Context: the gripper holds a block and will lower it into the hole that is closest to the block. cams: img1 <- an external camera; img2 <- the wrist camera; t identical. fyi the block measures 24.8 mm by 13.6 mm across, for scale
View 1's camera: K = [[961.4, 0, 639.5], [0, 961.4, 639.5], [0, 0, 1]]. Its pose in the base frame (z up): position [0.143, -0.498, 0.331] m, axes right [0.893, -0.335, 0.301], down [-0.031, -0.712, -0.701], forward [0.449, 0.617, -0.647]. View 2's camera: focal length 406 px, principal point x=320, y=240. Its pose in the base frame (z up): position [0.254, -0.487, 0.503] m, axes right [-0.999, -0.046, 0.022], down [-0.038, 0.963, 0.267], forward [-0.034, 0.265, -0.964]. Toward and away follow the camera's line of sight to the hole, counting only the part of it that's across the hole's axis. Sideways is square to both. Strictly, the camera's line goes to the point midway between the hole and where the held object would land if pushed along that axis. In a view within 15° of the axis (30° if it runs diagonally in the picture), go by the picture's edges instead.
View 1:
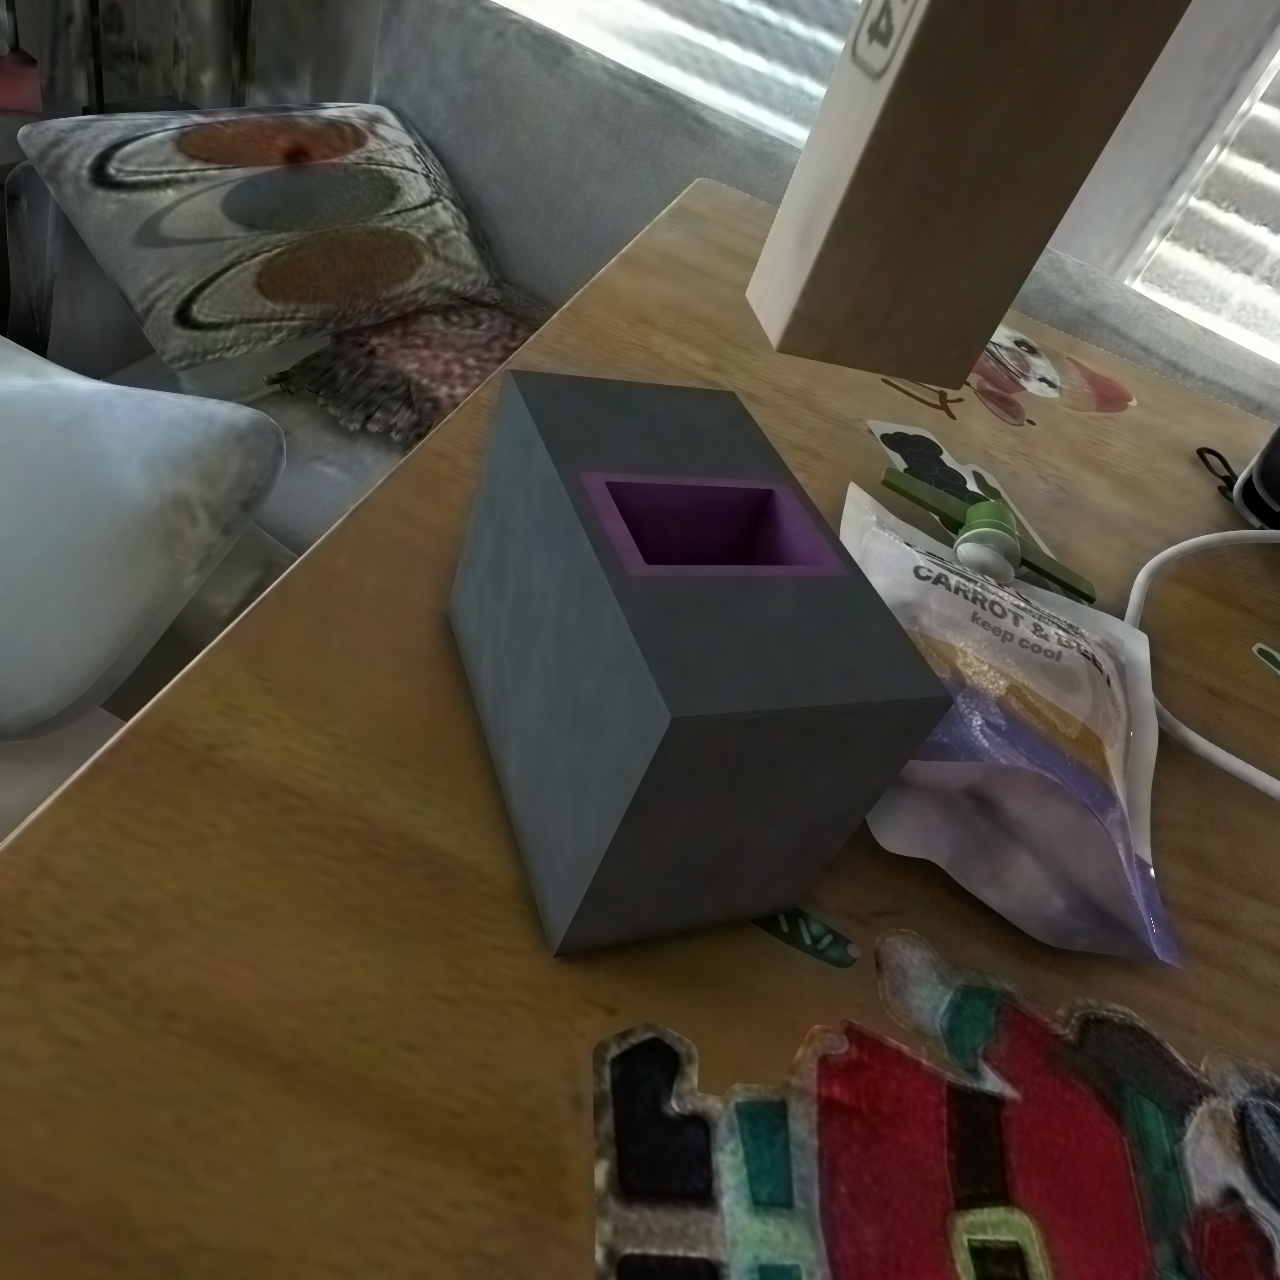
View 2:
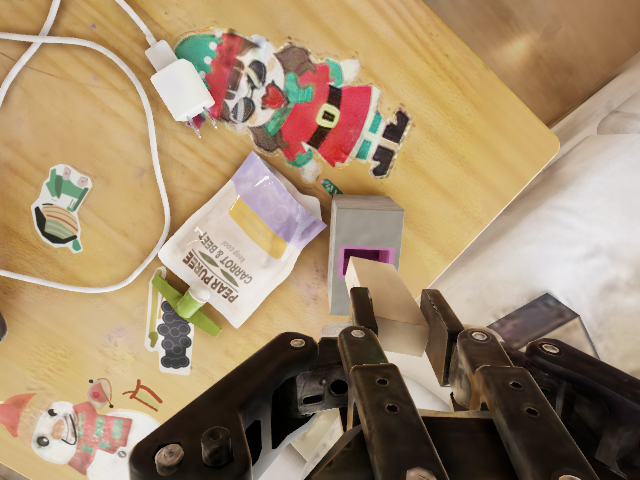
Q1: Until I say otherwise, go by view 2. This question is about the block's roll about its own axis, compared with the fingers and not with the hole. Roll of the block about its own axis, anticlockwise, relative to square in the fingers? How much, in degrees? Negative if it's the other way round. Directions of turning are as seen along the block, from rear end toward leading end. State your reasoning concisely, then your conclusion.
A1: Across its leading end, its midline runs from x=347, y=267 to x=390, y=275
Square in the fingers, that would run from x=346, y=271 to x=391, y=271
So it's rolled about 11° clockwise
=> -11

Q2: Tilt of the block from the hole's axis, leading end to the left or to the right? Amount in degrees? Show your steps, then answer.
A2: Leading end at x=369, y=271
50 mm back along its center line: x=385, y=309
If it were straight, that would be at x=384, y=310
The difference has a component of 0.4 px to the right
At about 2.28 px/mm, that's 0.4 / 2.28 = 0.2 mm
Its rear end leans asin(0.2 / 50) = 0° that way
=> 0°

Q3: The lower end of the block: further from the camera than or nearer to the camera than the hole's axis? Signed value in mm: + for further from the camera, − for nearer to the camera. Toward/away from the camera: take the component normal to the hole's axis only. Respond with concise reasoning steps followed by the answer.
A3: View 2: leading end at x=369, y=271, hole at x=366, y=262
View 1: leading end at x=851, y=343, hole at x=715, y=523
Let g be the gap along the axis, d the offset away from view 2's camera, and s the offset to the right in view 2
s ≈ -0.3 mm
In view 2 it looks 5.0 mm out along the axis: 0.35 g + 0.94 d = 5.0
In view 1 it looks 25.9 mm out along the axis: 0.85 g + 0.24 d - 0.47 s = 25.9
Solving: g = 32.2 mm, d = -6.7 mm
=> -6.7

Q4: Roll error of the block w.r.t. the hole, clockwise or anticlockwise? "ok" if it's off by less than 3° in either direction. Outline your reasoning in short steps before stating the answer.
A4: Across its leading end, its midline runs from x=347, y=267 to x=390, y=275
Matched to the hole, that would run from x=346, y=270 to x=391, y=272
So it's rolled about 10° clockwise
=> Clockwise

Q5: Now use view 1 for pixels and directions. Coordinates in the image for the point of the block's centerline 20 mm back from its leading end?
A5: x=935, y=173

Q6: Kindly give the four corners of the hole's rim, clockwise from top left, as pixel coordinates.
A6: x=603, y=481, x=773, y=489, x=825, y=565, x=646, y=564

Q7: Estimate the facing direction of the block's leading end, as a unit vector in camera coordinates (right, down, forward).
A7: [-0.30, 0.70, 0.65]

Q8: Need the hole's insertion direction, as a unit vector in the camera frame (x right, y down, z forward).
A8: [-0.30, 0.70, 0.65]

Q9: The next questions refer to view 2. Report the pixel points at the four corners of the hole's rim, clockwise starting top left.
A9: x=344, y=248, x=389, y=250, x=387, y=276, x=342, y=275

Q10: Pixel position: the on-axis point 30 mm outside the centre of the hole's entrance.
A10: x=373, y=279

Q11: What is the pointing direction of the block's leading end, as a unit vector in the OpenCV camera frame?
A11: [-0.02, -0.26, 0.96]

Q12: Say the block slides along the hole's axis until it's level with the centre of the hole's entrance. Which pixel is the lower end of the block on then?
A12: x=362, y=254

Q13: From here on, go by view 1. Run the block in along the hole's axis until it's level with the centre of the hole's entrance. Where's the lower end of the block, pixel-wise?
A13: x=749, y=550
